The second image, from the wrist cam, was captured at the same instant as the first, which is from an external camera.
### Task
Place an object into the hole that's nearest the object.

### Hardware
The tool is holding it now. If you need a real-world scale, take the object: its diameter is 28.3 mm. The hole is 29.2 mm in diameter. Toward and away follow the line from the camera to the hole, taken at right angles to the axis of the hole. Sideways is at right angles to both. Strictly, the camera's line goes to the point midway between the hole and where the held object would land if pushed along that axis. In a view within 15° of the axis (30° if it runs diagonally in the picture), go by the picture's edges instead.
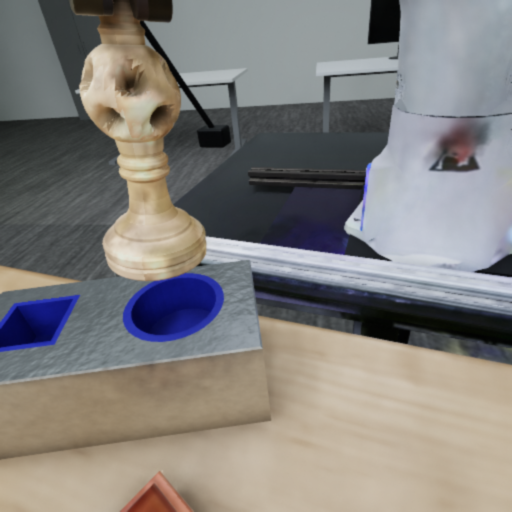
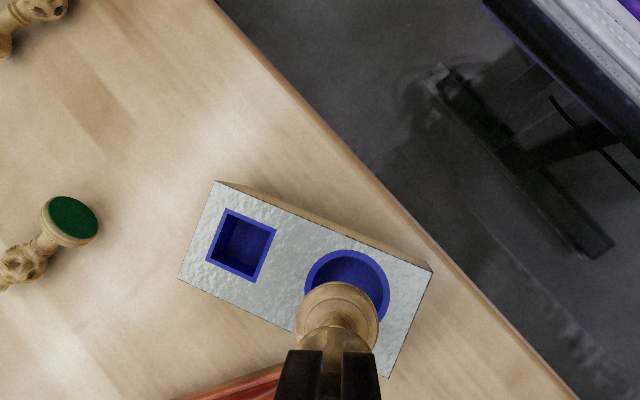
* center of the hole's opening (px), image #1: [174, 303]
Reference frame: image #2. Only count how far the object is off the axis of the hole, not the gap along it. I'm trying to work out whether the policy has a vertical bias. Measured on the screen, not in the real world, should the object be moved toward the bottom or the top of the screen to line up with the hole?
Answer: Top
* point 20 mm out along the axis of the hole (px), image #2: [340, 303]
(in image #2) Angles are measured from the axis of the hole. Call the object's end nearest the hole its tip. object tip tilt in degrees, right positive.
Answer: -6.5
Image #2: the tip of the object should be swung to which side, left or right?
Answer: right
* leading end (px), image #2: [336, 321]
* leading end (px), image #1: [158, 254]
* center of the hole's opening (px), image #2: [346, 292]
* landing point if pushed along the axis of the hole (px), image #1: [176, 313]
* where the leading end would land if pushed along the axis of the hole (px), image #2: [344, 306]
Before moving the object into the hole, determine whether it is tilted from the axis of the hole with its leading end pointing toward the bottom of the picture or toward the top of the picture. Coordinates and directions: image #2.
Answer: up
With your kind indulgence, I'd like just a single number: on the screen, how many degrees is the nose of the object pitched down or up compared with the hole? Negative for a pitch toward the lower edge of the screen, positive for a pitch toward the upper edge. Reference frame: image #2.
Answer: +1.9°
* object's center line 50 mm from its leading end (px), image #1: [128, 59]
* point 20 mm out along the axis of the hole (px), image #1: [159, 255]
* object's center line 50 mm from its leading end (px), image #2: [332, 384]
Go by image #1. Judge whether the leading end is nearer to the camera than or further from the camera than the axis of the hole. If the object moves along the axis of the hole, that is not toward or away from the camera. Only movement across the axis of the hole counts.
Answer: nearer
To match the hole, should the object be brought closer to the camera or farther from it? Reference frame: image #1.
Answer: Farther
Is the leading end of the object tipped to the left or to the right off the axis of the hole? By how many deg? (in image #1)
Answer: left, 6.7°
